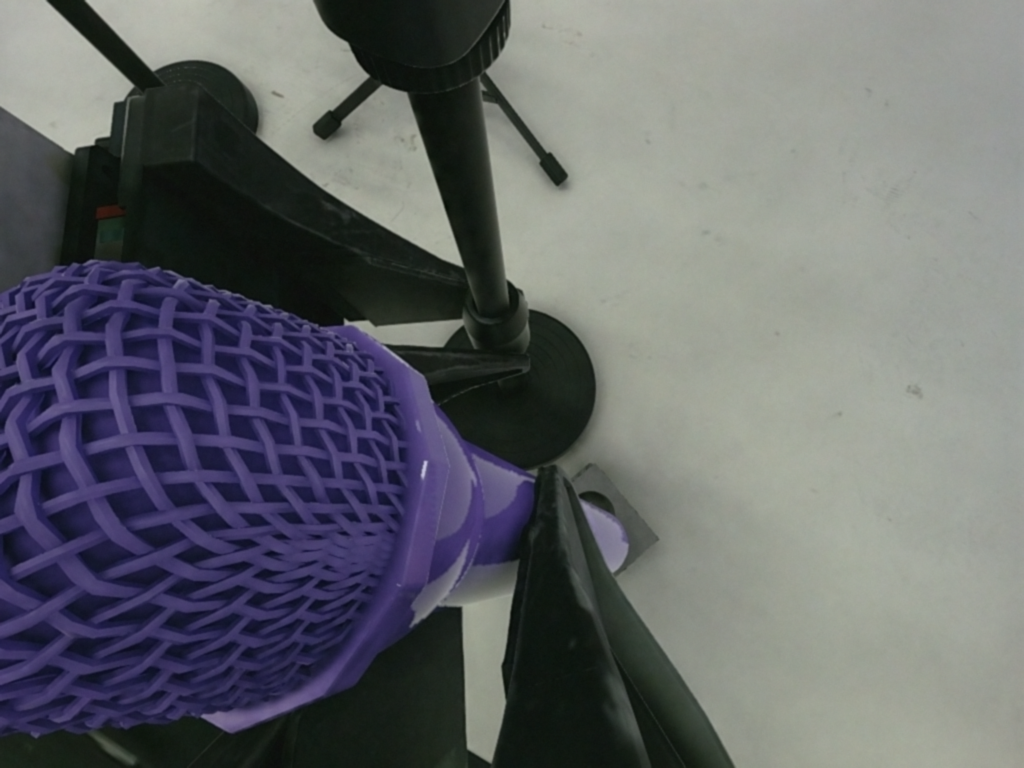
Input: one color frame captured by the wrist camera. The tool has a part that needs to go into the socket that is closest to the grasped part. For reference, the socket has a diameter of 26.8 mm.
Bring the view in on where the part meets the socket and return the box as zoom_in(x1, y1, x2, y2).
zoom_in(500, 470, 660, 630)
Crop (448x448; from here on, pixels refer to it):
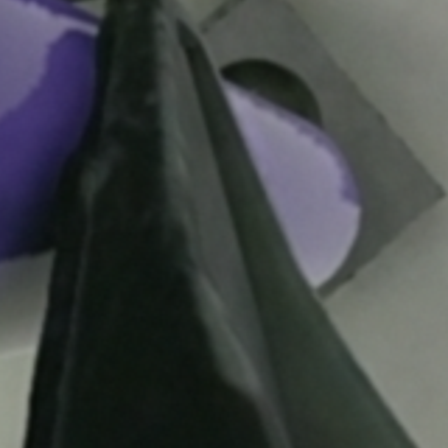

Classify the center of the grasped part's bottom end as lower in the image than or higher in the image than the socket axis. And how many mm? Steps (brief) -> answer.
Leading end at (293, 205), socket at (256, 126)
Gap along the axis ≈ 12.2 mm
Pushed straight in, it lands at (284, 196)
Its miss has a component of 69.9 px down in the image
Scale that way ≈ 5.16 px/mm
Offset = 69.9 / 5.16 = 13.5 mm
Final answer: lower, 13.5 mm

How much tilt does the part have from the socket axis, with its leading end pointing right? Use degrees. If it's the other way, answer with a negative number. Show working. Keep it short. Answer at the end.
Leading end at (293, 205)
50 mm back along its center line: (223, 195)
If it were straight, that would be at (345, 256)
The difference has a component of 116.1 px left
At about 6.55 px/mm, that's 116.1 / 6.55 = 17.7 mm
Its rear end leans asin(17.7 / 50) = 21° that way, so its leading end points right
Final answer: 21

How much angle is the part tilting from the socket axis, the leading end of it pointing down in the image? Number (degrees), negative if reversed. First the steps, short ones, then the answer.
Leading end at (293, 205)
50 mm back along its center line: (223, 195)
If it were straight, that would be at (345, 256)
The difference has a component of 55.8 px up in the image
At about 6.88 px/mm, that's 55.8 / 6.88 = 8.1 mm
Its rear end leans asin(8.1 / 50) = 9° that way, so its leading end points down in the image
Final answer: 9
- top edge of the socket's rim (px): (254, 58)
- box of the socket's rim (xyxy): [191, 59, 322, 194]
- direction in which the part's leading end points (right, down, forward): [0.40, 0.35, 0.85]
